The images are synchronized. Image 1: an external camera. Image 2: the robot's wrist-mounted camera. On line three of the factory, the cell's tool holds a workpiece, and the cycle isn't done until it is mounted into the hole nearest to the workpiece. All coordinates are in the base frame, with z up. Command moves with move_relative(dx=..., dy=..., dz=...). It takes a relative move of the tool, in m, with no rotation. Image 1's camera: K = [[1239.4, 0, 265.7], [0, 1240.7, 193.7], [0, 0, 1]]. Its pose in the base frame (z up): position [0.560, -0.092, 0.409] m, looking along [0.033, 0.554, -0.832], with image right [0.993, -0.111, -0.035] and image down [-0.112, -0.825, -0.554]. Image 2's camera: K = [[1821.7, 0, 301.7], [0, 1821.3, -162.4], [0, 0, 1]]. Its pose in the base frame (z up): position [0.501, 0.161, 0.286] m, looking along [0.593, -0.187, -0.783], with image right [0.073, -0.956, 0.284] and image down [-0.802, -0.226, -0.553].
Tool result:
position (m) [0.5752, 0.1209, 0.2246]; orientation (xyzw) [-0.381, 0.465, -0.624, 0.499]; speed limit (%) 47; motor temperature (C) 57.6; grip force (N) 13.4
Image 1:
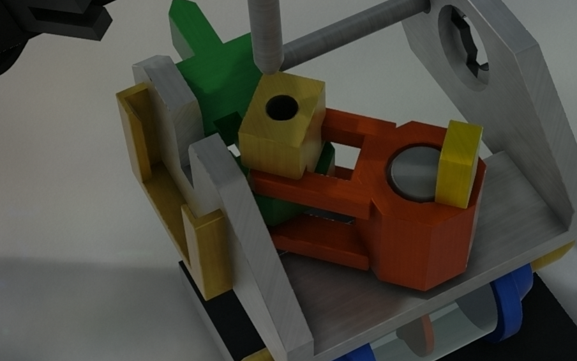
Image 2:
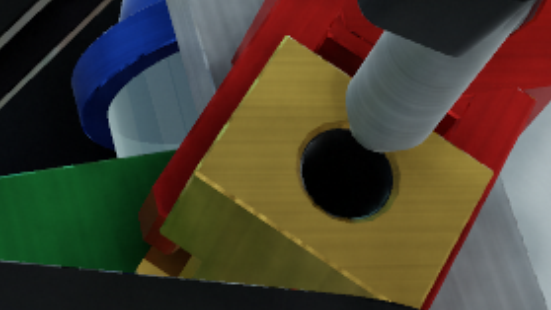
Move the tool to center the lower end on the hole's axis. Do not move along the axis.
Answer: move_relative(dx=0.0026, dy=-0.0019, dz=0.0000)
